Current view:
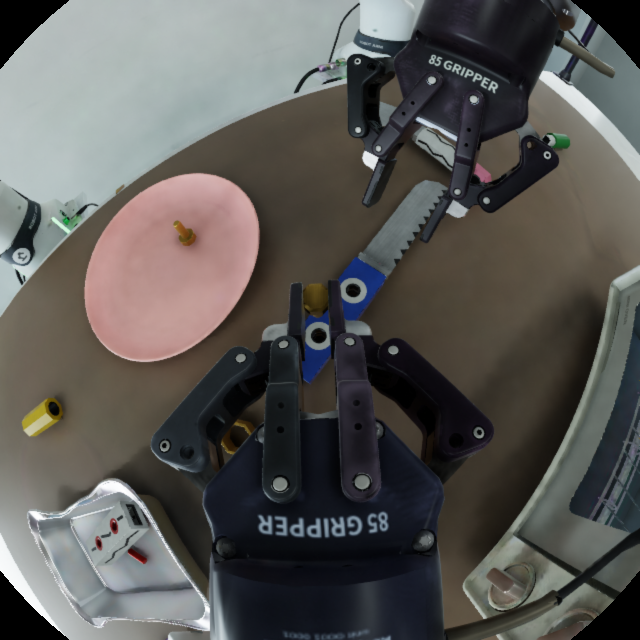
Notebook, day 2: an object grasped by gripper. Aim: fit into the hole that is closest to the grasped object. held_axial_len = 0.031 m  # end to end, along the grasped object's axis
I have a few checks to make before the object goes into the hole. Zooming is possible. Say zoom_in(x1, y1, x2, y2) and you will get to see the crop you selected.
zoom_in(260, 280, 360, 380)
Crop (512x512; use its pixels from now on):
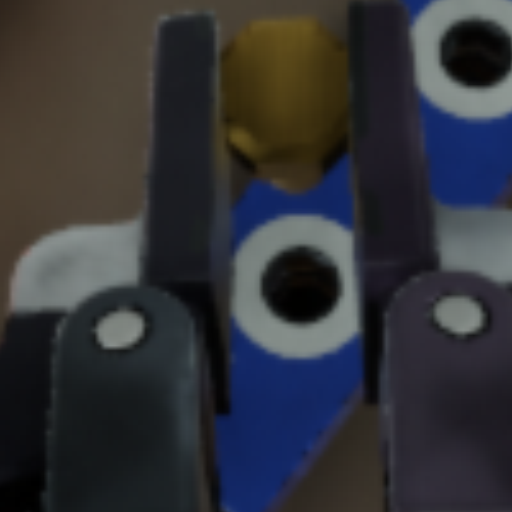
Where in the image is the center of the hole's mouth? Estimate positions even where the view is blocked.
[300, 285]
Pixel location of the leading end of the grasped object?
[297, 166]
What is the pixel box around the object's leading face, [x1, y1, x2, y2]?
[267, 137, 327, 195]
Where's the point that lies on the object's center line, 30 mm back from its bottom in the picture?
[285, 87]
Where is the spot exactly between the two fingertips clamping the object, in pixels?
[285, 72]
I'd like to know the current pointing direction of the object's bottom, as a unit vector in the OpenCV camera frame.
[0.04, 0.25, 0.97]
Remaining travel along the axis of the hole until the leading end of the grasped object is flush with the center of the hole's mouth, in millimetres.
Unclear from nearly end-on: about 19 to 40 mm. A side view would settle it.
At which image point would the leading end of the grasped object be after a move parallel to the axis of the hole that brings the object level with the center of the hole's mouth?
[304, 224]
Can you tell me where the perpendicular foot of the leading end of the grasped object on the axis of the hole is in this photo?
[293, 235]
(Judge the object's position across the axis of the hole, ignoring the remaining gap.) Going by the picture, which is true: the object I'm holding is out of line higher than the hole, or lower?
higher
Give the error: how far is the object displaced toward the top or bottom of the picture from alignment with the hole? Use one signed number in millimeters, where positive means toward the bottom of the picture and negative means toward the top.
-8.9 mm
